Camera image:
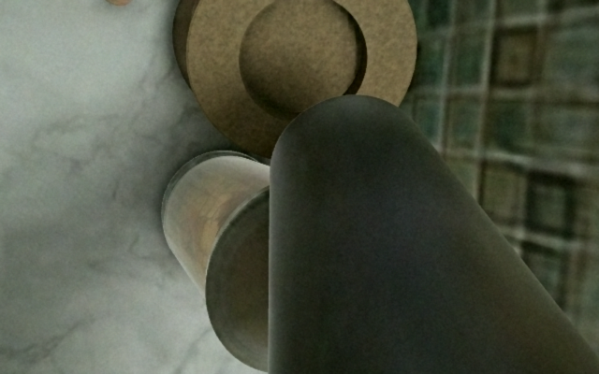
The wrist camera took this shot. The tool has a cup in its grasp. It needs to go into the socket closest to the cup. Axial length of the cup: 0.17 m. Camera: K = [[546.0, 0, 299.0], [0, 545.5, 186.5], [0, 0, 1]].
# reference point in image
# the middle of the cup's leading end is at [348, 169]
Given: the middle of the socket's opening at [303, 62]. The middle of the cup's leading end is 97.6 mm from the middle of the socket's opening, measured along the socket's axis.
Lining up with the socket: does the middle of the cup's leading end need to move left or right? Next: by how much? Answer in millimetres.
Left, 3 mm
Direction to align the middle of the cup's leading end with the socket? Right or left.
Left
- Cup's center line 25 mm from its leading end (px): [359, 200]
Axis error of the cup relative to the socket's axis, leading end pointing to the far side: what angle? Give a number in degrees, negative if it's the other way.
1
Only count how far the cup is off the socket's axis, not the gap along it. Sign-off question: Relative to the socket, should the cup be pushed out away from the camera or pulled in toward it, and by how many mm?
In toward the camera, 15 mm
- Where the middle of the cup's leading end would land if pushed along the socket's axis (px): [317, 83]
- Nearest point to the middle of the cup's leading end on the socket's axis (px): [331, 144]
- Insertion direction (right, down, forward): [-0.11, -0.55, 0.83]
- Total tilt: 1°
